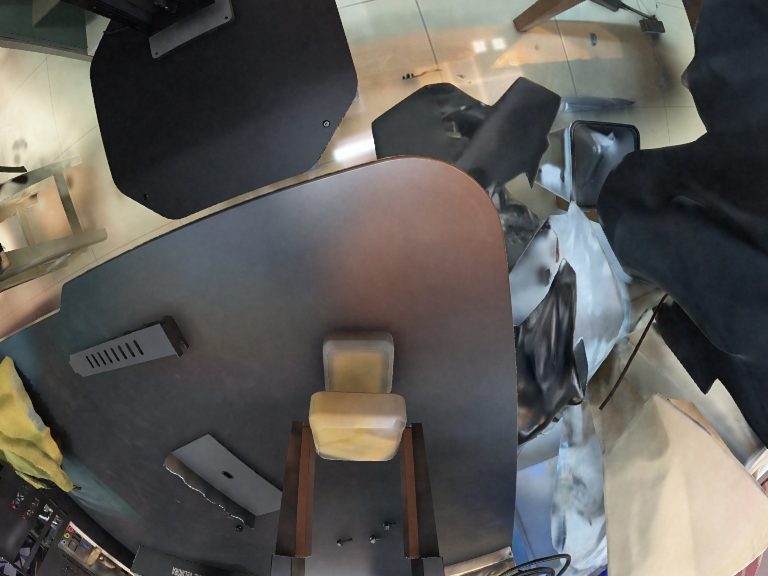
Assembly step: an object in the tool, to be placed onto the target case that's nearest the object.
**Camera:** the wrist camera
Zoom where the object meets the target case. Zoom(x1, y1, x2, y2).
zoom(300, 290, 490, 480)
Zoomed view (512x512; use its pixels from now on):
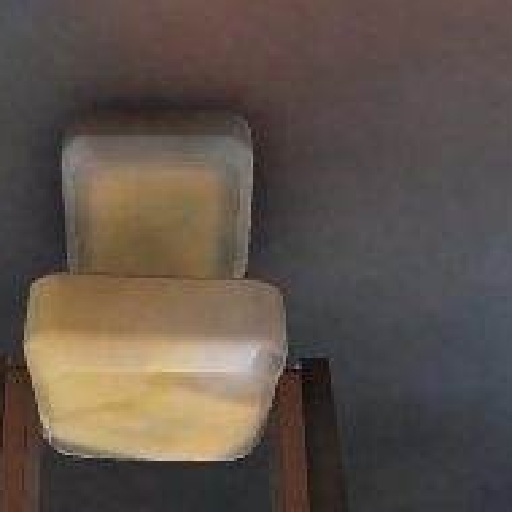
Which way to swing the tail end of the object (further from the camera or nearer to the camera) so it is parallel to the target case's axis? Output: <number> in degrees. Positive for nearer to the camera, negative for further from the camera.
16
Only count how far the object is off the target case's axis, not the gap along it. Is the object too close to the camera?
Yes.
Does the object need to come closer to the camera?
No.
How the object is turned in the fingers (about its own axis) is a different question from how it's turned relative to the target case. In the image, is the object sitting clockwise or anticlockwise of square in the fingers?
clockwise
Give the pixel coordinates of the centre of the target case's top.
[157, 227]
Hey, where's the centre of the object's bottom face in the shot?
[154, 337]
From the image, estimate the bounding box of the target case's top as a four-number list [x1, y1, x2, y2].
[68, 154, 245, 292]
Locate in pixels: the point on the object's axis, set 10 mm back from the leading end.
[153, 399]
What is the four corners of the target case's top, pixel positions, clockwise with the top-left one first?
[68, 154], [245, 157], [237, 292], [76, 290]
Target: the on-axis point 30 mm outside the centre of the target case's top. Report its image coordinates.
[155, 345]
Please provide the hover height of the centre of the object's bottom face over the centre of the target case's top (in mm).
35.0
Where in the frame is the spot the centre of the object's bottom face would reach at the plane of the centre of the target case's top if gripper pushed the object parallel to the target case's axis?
[156, 198]
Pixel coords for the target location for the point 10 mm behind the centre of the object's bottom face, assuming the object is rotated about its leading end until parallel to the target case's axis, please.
[153, 388]
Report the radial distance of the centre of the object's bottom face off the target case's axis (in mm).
6.4
